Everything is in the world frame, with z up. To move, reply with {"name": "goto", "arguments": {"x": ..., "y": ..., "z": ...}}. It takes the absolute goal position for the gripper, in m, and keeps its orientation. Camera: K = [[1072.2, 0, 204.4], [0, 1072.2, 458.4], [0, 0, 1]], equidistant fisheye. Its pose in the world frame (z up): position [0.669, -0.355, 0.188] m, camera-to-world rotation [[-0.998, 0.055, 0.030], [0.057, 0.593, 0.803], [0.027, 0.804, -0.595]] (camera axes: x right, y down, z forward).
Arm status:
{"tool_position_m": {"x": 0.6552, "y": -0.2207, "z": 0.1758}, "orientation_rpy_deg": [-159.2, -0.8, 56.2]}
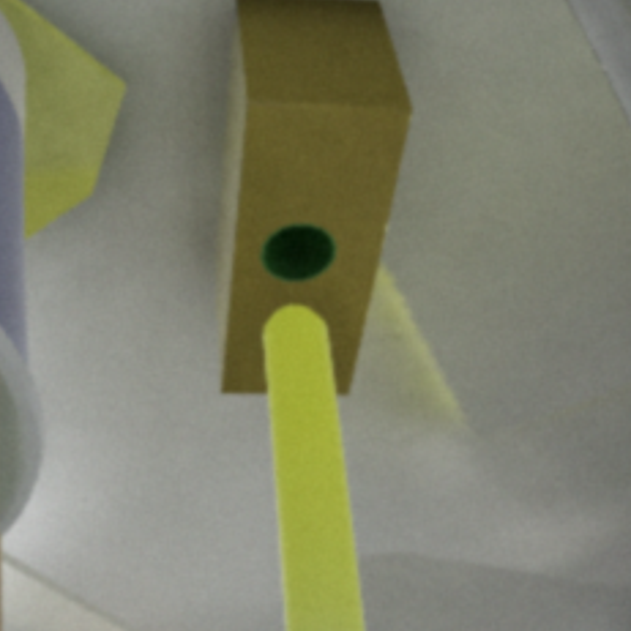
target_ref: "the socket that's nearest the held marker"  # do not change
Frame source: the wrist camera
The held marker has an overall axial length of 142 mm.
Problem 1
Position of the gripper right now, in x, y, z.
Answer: {"x": 0.6552, "y": -0.2207, "z": 0.1758}
